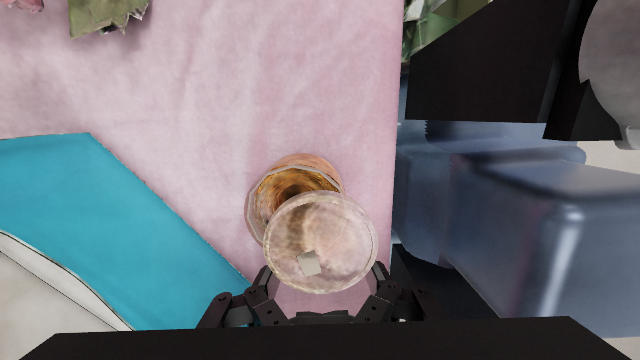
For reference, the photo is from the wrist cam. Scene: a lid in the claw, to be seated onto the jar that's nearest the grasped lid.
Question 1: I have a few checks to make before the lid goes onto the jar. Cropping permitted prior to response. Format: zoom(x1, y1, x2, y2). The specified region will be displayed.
zoom(260, 140, 480, 360)
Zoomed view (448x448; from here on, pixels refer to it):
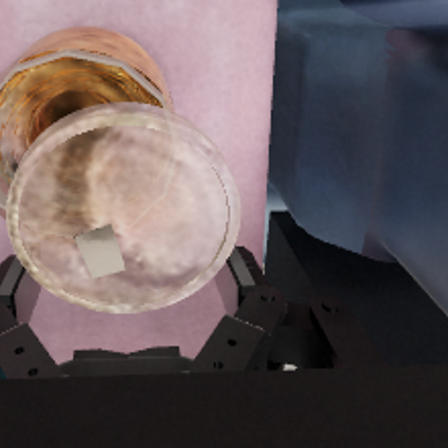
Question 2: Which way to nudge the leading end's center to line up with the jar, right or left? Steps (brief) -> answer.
Leading end at [123, 205], jar at [75, 153]
Gap along the axis ≈ 3.3 mm
Pushed straight on, it lands at [123, 201]
Its miss has a component of 52.5 px right
Scale that way ≈ 2.51 px/mm
Offset = 52.5 / 2.51 = 20.9 mm
=> Left
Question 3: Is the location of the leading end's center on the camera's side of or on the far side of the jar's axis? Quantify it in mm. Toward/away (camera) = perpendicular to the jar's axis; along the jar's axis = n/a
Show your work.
Leading end at [123, 205], jar at [75, 153]
Gap along the axis ≈ 3.3 mm
Pushed straight on, it lands at [123, 201]
Its miss has a component of 42.8 px away from the camera
Scale that way ≈ 2.23 px/mm
Offset = 42.8 / 2.23 = 19.2 mm
=> Far side, 19.2 mm
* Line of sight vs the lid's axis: 34°
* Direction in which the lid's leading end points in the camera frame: [-0.01, -0.30, 0.95]
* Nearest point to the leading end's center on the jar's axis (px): [74, 156]
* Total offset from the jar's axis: 28.4 mm
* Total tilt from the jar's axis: 1°
